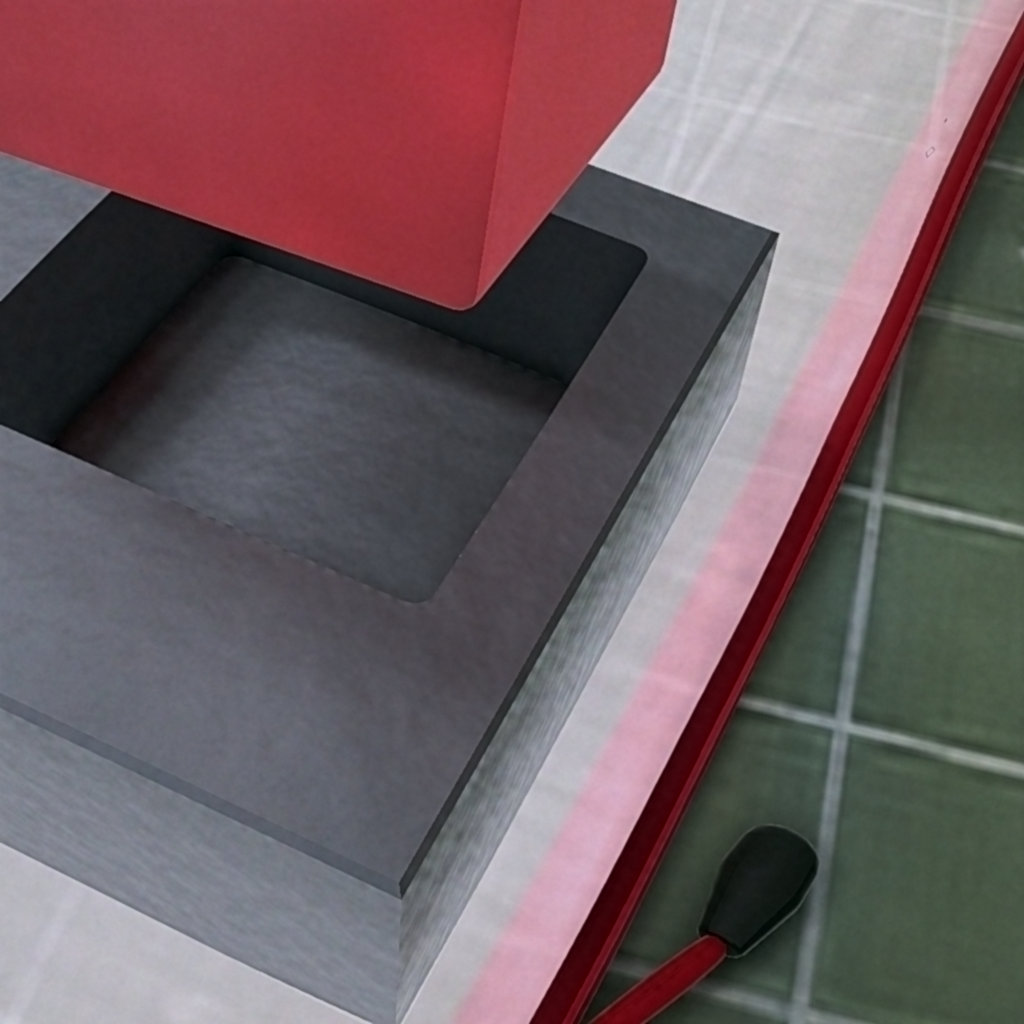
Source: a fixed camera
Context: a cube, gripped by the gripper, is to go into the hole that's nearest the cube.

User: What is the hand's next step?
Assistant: Swing the cube's rear end 4.4° to the left and 9.0° nearer to the camera, pivoting on its lower end. Roll it 2.6° clockwise, as seen from its rear end. Shift the cube 3.3 mm to the left and 5.9 mm nearer to the camera. Then push it straight in.
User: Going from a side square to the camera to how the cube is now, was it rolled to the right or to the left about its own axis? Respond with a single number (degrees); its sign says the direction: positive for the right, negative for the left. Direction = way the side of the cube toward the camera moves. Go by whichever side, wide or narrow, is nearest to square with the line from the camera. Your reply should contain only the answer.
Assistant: -24.6
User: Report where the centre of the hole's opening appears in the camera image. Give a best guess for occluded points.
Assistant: (305, 315)
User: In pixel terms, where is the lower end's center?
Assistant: (324, 103)
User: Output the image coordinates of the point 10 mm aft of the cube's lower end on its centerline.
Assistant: (329, 33)
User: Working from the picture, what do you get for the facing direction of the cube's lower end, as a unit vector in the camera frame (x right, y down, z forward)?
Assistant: [-0.13, 0.74, 0.66]
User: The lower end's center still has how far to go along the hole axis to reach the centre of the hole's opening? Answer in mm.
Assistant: 33.1 mm
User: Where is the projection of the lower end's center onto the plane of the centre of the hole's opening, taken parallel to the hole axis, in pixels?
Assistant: (327, 286)
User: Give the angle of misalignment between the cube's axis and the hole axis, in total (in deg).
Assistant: 10.0
